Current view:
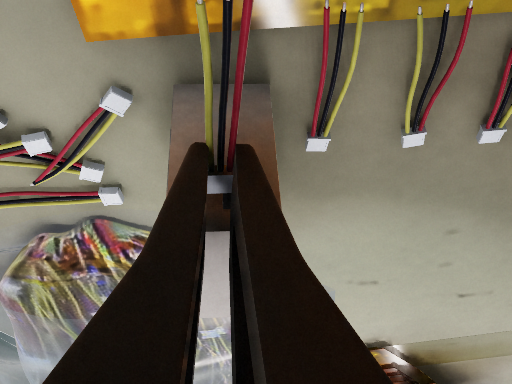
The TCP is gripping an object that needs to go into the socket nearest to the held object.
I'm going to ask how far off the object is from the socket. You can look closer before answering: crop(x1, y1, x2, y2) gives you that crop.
crop(140, 80, 300, 240)
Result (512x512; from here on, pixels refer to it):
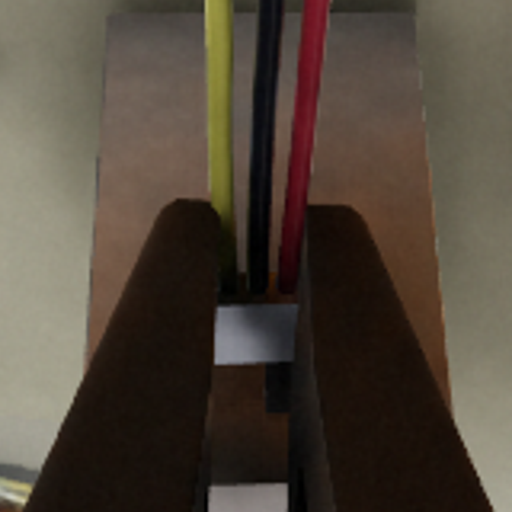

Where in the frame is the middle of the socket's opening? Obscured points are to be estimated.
[327, 384]

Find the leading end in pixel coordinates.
[253, 349]

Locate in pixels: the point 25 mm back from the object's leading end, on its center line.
[274, 66]

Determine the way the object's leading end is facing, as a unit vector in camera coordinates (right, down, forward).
[-0.10, 0.60, 0.80]

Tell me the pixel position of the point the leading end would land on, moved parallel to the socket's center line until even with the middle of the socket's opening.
[254, 401]

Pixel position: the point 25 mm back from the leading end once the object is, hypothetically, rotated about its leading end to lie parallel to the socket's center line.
[242, 66]

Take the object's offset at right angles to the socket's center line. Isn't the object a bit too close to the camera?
Yes

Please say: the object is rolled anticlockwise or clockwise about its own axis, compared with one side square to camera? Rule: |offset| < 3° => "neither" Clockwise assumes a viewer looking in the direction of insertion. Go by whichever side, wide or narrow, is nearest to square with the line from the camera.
Anticlockwise

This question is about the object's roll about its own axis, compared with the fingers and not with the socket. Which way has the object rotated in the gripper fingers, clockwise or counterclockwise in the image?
Counterclockwise

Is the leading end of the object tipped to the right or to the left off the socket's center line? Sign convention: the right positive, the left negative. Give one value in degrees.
-4

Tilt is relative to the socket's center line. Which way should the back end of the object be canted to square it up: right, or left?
It should be canted left.

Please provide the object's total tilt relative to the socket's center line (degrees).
4°
